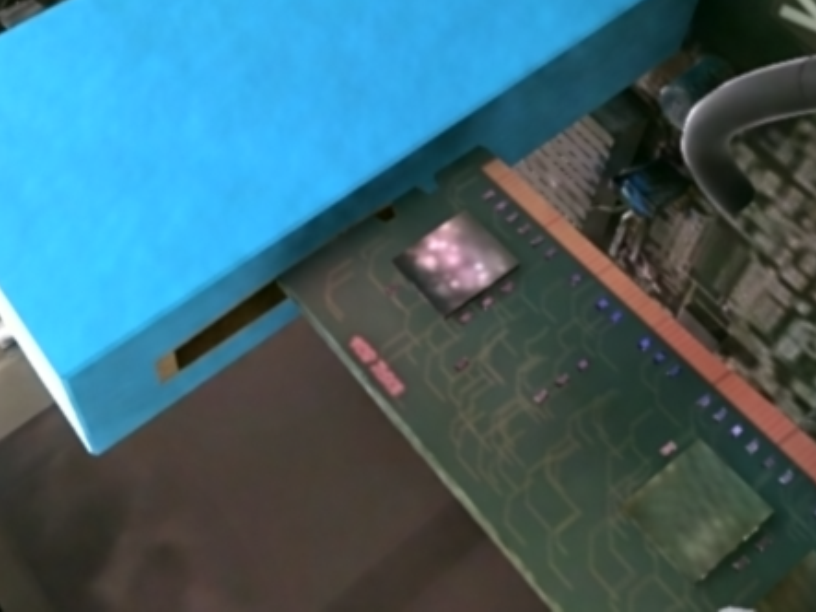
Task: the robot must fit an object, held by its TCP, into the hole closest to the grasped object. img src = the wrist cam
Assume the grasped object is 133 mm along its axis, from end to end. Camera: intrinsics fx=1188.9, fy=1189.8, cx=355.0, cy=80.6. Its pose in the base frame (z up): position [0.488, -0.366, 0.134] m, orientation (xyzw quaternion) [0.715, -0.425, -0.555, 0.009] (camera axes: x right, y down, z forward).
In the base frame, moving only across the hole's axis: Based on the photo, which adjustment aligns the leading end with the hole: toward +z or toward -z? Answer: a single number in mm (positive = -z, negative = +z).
-11.4
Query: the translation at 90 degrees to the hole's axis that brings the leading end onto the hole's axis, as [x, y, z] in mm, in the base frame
[-7.1, 0.0, 11.4]
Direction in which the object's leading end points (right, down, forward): [-0.60, -0.58, 0.56]
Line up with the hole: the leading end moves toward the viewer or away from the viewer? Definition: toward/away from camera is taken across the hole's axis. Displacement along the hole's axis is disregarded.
Away
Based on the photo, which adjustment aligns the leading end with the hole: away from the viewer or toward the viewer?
Away
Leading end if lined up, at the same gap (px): (306, 290)
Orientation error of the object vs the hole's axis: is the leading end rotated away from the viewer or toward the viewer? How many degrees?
Away, 7°
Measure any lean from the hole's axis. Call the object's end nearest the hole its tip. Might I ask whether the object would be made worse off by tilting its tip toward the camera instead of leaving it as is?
No
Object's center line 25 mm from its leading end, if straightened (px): (526, 367)
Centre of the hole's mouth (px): (296, 278)
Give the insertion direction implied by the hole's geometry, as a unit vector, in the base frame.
[0.00, 1.00, 0.00]
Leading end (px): (382, 210)
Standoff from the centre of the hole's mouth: 2.0 mm
